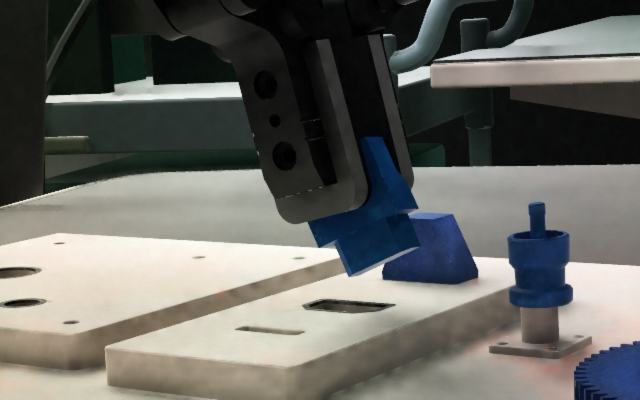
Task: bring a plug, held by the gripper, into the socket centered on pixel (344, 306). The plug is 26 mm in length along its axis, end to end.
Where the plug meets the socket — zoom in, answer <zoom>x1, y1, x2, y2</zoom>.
<zoom>270, 140, 510, 380</zoom>
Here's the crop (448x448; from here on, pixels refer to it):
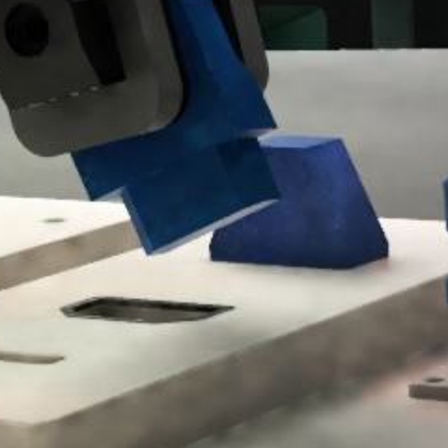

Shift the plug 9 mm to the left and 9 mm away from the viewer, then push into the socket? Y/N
No. Swing the plug's tail end 20° to the right and 15° toward the viewer, pivoting on its bottom. Then make that move, and push it straight in.

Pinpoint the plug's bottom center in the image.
(211, 229)

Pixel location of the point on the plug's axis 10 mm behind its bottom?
(177, 153)

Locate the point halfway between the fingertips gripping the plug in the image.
(134, 69)

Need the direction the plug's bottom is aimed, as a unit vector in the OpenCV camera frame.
[0.39, 0.91, -0.13]

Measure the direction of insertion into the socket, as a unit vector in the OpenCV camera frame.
[0.05, 0.99, 0.13]

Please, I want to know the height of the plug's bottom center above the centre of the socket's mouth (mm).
11 mm

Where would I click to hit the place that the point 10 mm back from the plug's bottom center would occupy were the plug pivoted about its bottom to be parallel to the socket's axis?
(206, 146)

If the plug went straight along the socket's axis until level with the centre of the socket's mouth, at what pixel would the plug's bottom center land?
(215, 321)

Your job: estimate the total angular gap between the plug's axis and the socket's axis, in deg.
25°
